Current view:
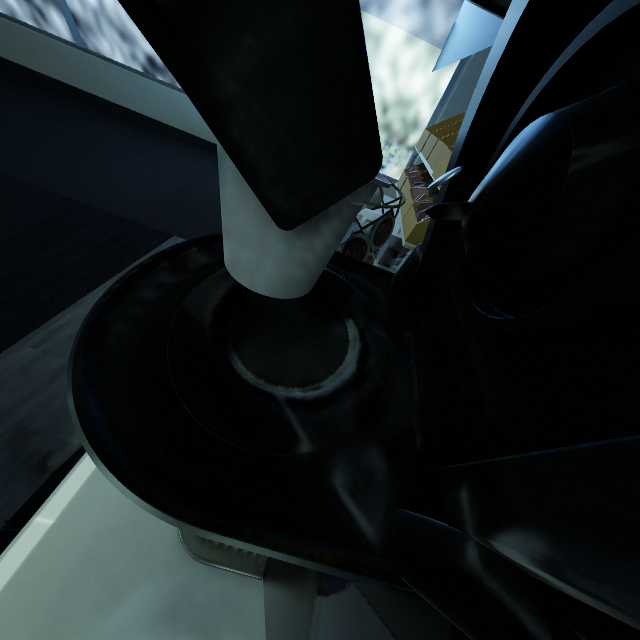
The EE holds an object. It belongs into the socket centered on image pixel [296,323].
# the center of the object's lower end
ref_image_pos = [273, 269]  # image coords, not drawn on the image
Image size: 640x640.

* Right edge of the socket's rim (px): [359, 333]
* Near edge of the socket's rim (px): [288, 395]
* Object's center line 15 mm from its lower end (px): [281, 235]
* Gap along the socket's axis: 7.2 mm
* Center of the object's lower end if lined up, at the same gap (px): [299, 313]
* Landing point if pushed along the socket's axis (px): [272, 281]

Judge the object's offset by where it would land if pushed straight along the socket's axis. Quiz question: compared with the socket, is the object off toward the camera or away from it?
Away from it

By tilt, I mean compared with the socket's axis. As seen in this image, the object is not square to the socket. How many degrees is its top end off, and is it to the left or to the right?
8 degrees, to the right

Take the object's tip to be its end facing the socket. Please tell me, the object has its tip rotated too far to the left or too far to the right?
Too far to the left.

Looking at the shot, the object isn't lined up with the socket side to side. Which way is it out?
Left

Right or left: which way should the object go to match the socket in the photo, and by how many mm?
Right, 12.7 mm

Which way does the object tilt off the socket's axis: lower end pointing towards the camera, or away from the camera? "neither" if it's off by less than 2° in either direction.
Towards

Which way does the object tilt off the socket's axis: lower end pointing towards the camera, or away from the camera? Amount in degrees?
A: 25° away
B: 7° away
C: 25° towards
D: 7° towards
D
